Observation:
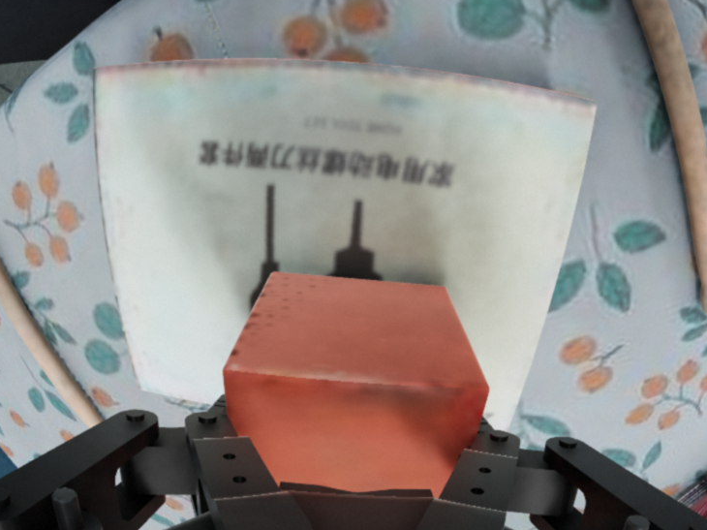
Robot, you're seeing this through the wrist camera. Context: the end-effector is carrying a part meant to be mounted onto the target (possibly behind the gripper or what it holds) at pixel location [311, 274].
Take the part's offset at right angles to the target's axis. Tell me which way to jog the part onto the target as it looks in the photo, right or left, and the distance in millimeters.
Left, 25.5 millimeters
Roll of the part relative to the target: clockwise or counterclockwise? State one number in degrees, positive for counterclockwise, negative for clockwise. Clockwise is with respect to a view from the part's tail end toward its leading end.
-1
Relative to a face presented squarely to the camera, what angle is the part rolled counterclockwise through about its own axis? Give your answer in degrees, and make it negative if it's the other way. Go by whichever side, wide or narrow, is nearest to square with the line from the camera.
-3
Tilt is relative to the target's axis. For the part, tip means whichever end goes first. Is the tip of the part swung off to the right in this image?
No.
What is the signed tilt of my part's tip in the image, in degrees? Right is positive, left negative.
-4°
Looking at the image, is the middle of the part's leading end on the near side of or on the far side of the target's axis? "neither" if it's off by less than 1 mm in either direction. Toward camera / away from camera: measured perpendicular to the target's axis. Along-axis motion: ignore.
far side
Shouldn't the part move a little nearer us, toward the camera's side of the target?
Yes
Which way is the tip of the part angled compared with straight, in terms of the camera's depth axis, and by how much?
Away from the camera, 6°
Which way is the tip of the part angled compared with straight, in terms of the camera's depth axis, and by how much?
Away from the camera, 6°
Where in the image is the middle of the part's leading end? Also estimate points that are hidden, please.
(352,354)
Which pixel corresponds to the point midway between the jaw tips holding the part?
(350,417)
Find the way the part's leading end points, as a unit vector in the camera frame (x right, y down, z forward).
[-0.08, -0.37, 0.93]
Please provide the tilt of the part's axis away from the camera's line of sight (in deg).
32°
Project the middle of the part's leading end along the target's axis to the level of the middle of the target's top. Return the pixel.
(354,342)
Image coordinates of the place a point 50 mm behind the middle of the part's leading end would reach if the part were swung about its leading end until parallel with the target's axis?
(336,443)
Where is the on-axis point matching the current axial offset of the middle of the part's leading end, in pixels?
(306,284)
